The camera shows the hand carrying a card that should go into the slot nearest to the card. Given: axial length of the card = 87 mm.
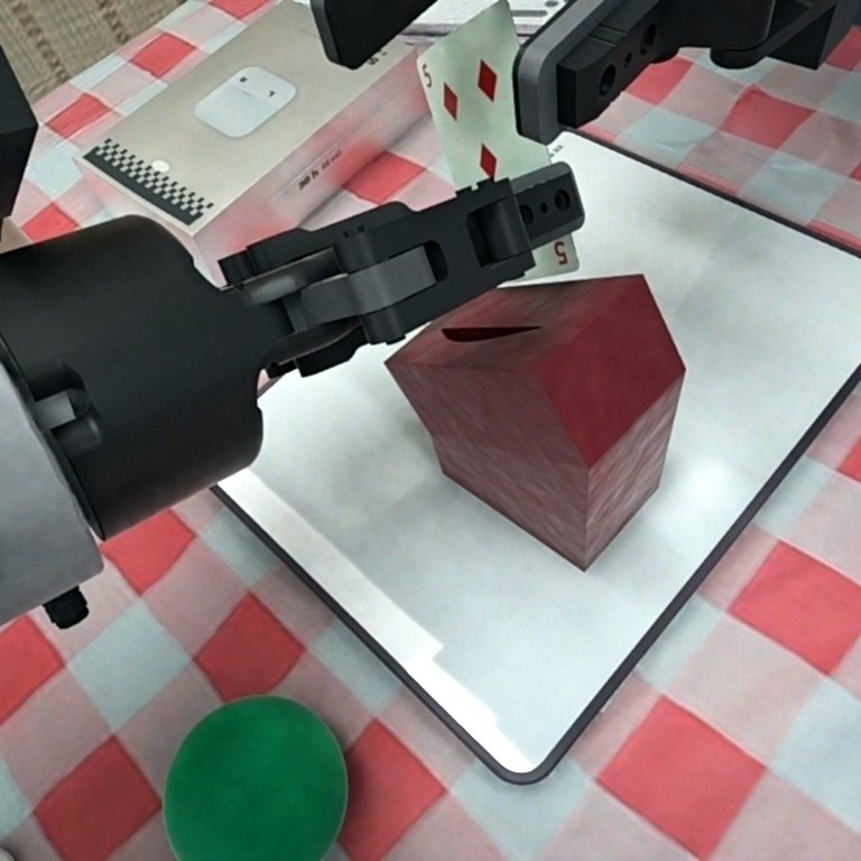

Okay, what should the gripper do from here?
Tilt the card's tail end 11.8° left and 9.6° toward the camera, pivoting on its leading end. Shift the card 24.2 mm left and 15.4 mm toward the camera. Then slide it straight in.
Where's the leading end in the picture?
[526, 280]
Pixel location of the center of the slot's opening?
[479, 334]
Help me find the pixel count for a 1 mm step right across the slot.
2.8
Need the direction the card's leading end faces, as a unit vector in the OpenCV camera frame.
[0.32, 0.91, 0.27]
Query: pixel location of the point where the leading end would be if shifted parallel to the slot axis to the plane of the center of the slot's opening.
[531, 289]
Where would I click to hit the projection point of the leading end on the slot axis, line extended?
[473, 325]
